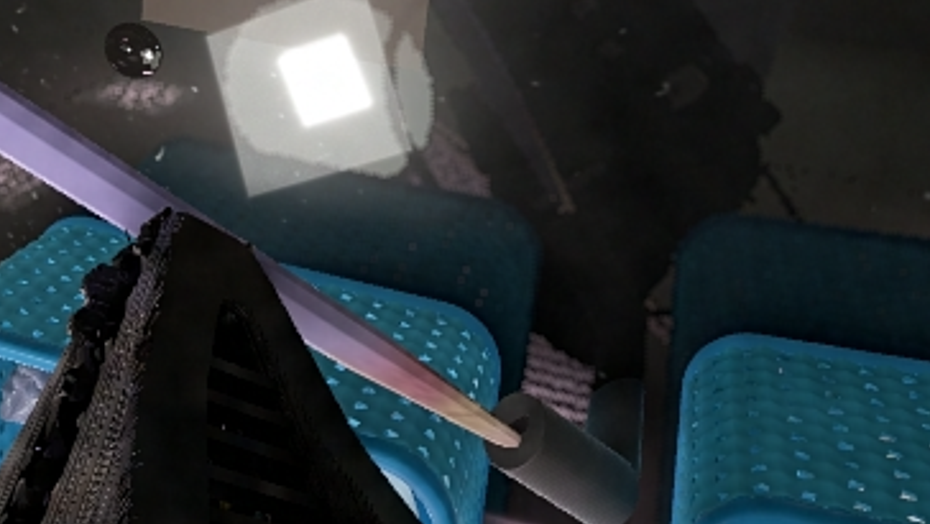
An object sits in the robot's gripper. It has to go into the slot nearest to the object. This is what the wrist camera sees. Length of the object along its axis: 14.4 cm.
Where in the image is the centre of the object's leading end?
(516, 444)
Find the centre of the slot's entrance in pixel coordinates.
(513, 429)
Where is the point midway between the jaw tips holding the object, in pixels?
(182, 244)
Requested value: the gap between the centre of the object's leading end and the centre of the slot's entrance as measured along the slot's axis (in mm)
1.6 mm
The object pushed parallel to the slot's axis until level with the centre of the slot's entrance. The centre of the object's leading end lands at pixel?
(521, 448)
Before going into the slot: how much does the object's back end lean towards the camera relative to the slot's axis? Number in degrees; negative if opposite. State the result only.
0
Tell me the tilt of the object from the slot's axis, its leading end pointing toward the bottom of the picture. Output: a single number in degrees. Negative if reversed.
-1
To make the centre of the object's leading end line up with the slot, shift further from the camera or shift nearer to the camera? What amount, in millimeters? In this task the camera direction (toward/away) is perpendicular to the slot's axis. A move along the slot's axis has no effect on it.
further, 3.6 mm
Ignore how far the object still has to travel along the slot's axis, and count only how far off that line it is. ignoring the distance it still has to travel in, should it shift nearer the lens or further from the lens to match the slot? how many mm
further from the lens, 3.6 mm
